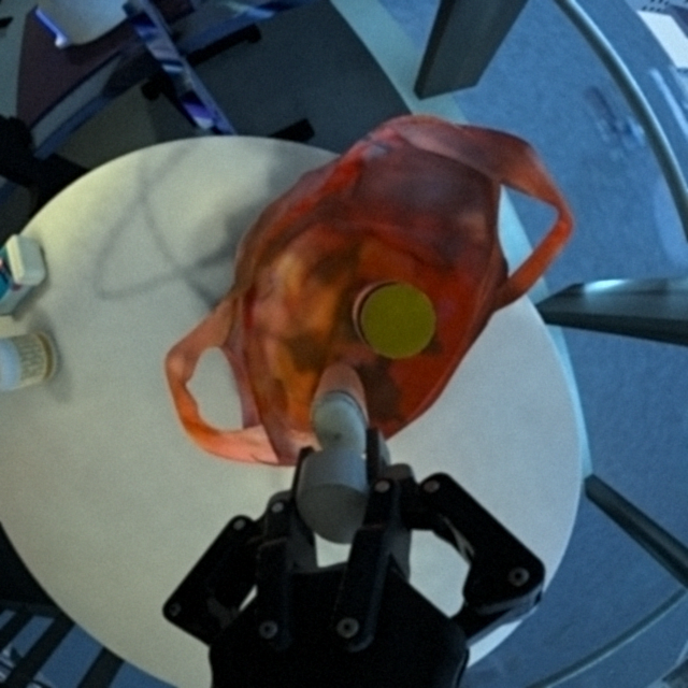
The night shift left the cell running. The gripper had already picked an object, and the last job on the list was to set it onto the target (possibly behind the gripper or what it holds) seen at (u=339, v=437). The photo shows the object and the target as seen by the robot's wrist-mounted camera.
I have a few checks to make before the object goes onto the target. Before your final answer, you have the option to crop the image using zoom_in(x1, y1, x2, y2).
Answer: zoom_in(250, 380, 410, 540)
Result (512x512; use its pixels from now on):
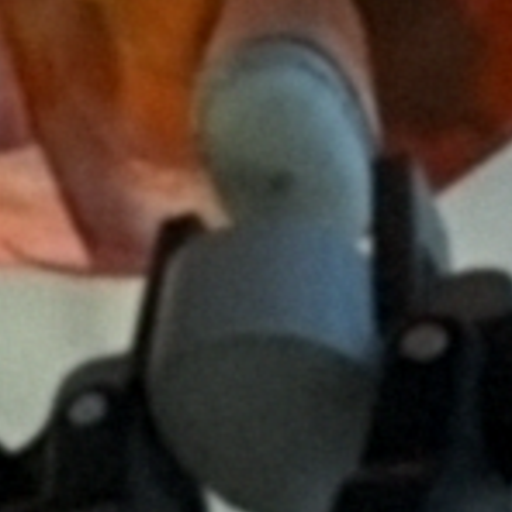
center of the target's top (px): [285, 185]
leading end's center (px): [293, 329]
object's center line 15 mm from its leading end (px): [290, 409]
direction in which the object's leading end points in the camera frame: [0.02, -0.40, 0.92]
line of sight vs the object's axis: 46°
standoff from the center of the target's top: 34.9 mm
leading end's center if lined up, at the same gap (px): [278, 278]
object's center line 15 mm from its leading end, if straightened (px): [290, 385]
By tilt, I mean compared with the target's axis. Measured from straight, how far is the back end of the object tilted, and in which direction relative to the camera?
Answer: 16°, away from the camera
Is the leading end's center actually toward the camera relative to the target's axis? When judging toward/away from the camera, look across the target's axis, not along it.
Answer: no
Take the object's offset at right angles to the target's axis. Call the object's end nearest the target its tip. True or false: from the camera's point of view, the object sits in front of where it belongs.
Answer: False
